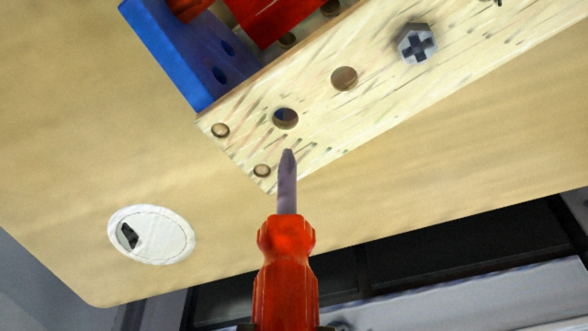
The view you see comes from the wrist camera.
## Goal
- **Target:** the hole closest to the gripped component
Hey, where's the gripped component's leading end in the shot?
(287, 150)
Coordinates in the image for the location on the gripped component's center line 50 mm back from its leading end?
(286, 222)
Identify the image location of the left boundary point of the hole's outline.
(272, 118)
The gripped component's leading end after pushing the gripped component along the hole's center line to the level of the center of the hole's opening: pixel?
(288, 125)
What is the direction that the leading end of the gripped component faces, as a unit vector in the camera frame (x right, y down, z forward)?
[0.00, -0.67, 0.74]
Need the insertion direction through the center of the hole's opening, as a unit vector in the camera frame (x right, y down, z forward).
[0.00, -0.62, 0.78]
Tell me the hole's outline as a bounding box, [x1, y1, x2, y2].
[272, 108, 298, 129]
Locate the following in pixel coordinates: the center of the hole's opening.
(285, 119)
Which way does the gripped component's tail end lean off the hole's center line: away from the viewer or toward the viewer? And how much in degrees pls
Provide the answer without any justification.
away, 3°
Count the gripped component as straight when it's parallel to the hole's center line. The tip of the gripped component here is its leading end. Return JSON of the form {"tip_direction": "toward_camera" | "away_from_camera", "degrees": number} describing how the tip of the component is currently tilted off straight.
{"tip_direction": "toward_camera", "degrees": 3}
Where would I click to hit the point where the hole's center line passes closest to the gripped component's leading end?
(284, 144)
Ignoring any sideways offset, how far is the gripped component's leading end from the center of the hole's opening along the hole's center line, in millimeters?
24.4 mm
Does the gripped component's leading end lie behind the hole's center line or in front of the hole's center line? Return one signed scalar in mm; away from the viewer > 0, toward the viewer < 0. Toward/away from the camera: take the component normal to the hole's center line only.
4.2
